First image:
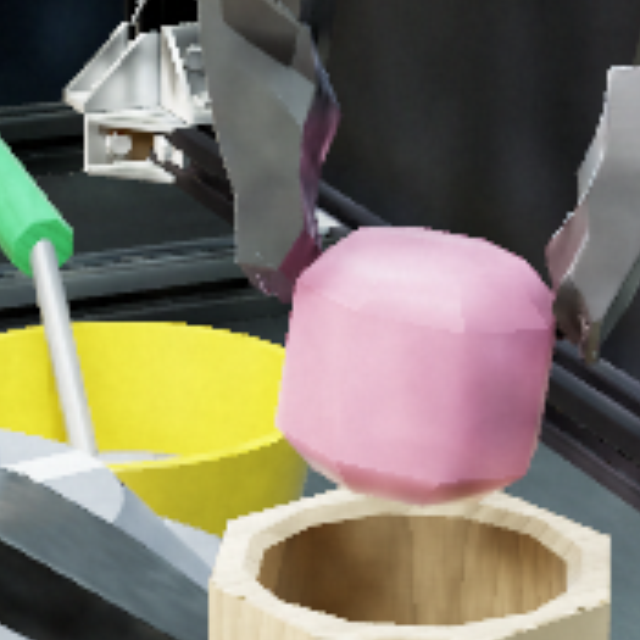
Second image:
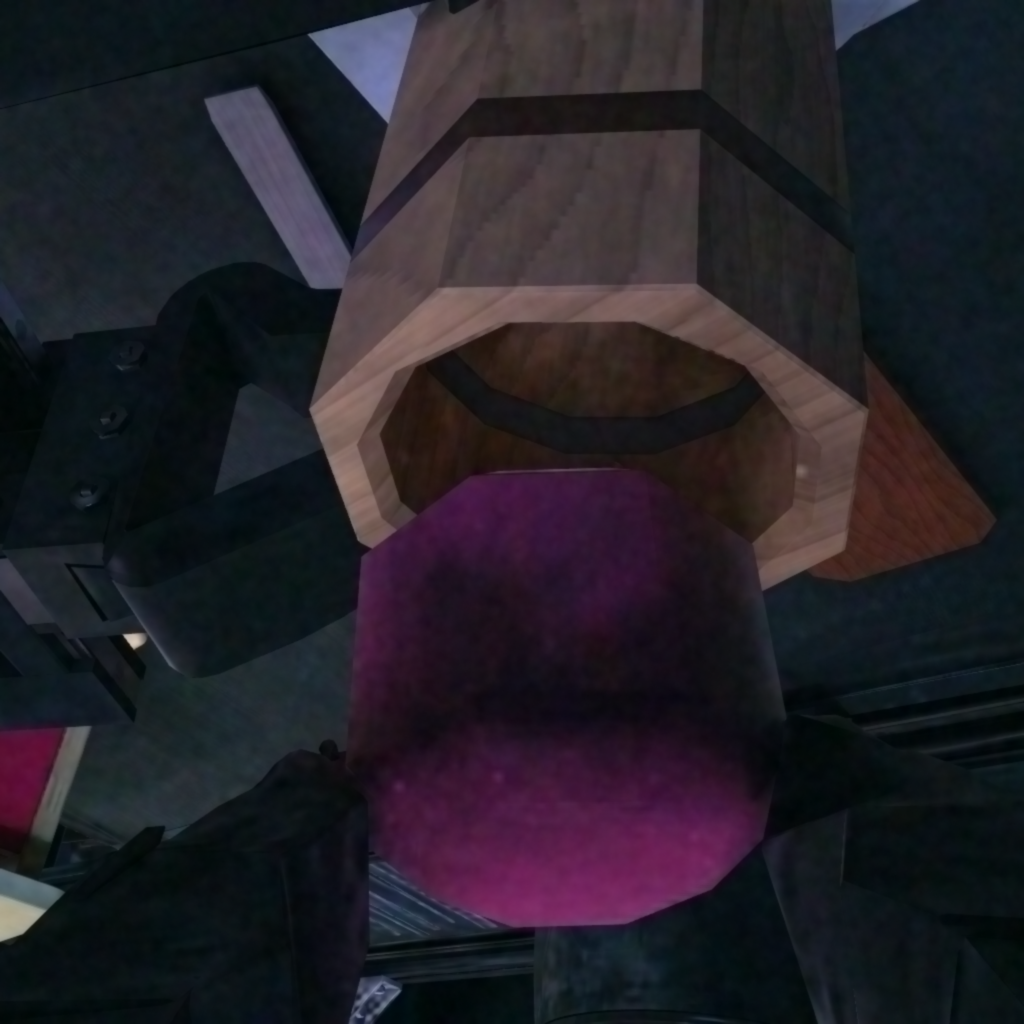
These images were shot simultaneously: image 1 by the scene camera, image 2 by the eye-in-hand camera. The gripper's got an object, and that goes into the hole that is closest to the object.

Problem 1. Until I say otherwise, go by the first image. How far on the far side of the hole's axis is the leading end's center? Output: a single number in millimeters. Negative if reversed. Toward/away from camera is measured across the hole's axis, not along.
2.5
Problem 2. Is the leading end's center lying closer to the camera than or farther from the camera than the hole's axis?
Farther
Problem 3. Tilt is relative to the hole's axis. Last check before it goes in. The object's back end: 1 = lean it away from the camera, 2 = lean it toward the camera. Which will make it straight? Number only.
2
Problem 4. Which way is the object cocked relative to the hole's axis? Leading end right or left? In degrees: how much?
Left, 8°
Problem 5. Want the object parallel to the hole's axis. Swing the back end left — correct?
Yes
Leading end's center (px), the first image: x=400, y=475
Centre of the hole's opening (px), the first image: x=414, y=558
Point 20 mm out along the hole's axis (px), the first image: x=416, y=381
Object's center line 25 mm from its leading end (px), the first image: x=436, y=251
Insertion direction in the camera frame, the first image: [0.00, 0.97, 0.23]
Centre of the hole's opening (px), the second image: x=587, y=481
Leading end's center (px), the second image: x=554, y=550
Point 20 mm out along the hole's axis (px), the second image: x=566, y=704
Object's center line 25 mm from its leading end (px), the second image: x=571, y=868
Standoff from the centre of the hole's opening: 8.5 mm
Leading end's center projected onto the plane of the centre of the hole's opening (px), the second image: x=563, y=462
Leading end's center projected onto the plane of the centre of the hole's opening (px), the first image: x=400, y=549
